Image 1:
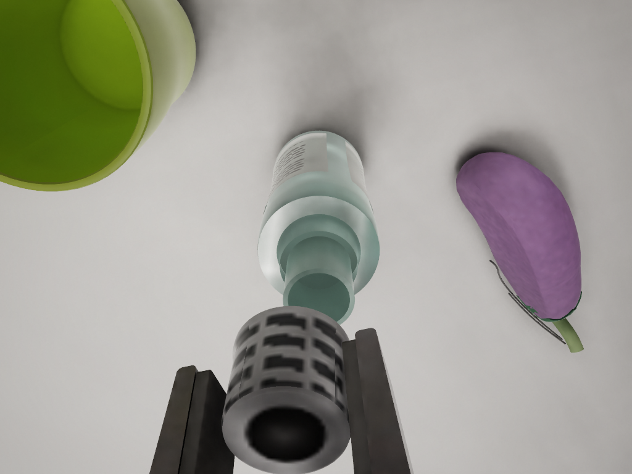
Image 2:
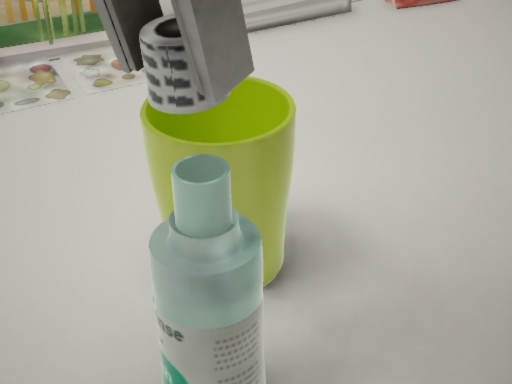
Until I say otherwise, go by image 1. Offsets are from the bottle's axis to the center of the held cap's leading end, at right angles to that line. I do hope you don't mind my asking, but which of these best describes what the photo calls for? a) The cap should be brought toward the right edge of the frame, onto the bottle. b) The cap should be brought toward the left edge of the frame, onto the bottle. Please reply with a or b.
a

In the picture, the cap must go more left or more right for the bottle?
More right

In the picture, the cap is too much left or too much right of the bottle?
Too much left

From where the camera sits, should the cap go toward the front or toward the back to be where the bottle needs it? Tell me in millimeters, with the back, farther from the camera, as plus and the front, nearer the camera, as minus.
+1.0 mm

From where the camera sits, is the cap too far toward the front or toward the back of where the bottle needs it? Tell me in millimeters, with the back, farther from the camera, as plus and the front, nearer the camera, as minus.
-1.0 mm

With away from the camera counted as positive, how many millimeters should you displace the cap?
1.0 mm

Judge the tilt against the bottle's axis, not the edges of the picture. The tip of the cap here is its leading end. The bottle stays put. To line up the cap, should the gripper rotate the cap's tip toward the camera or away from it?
Rotate the tip 5.0° away from the camera.
